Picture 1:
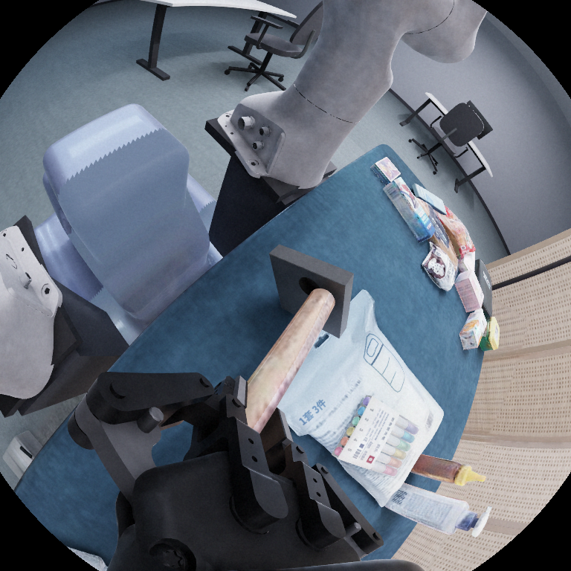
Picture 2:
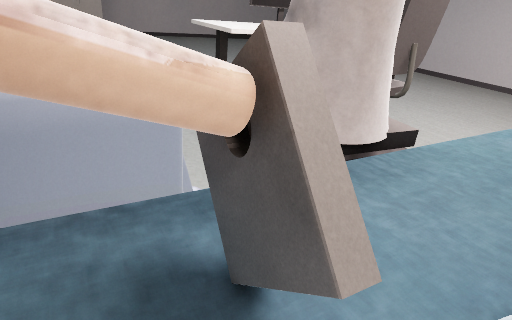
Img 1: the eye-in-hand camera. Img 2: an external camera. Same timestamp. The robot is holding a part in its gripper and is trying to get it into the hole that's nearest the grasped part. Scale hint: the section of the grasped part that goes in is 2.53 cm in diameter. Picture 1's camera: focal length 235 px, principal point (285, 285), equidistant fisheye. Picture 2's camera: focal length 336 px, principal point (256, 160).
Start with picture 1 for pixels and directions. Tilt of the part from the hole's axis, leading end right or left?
left

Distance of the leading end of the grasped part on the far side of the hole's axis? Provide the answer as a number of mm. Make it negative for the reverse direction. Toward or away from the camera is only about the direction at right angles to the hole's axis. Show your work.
Picture 1: leading end at (323, 298), hole at (309, 287)
Picture 2: leading end at (238, 103), hole at (235, 126)
Let g be the gap along the axis, d the offset away from picture 1's camera, and s the offset to the right in picture 1
s ≈ 16.5 mm
In picture 1 it looks -0.4 mm out along the axis: 0.85 g + 0.53 d - 0.02 s = -0.4
In picture 2 it looks -8.0 mm across the axis (down is positive): 0.99 d + 0.13 s = -8.0
Solving: g = 6.3 mm, d = -10.2 mm
So: -10.2

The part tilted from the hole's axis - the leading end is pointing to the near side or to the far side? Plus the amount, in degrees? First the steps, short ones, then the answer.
If it were straight, the part would be seen about 58° from end-on
It's seen about 42° from end-on
Its rear end leans 58 - 42 = 16° to the near side, so its leading end points to the far side
So: 16° to the far side

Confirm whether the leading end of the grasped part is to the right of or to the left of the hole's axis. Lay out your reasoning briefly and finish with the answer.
Leading end at (323, 298), hole at (309, 287)
Gap along the axis ≈ 6.4 mm
Pushed straight in, it lands at (326, 294)
Its miss has a component of 16.9 px right
Scale that way ≈ 1.02 px/mm
Offset = 16.9 / 1.02 = 16.6 mm
So: right
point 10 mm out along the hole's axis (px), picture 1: (304, 294)
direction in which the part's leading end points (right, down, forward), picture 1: [0.46, -0.53, 0.71]
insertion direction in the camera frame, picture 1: [0.60, -0.64, 0.48]
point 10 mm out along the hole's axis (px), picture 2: (213, 128)
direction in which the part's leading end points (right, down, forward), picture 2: [0.81, 0.13, 0.58]
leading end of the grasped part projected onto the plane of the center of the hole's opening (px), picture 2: (253, 102)

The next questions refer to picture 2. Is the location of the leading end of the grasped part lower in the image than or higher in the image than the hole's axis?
higher

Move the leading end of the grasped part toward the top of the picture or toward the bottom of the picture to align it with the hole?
down
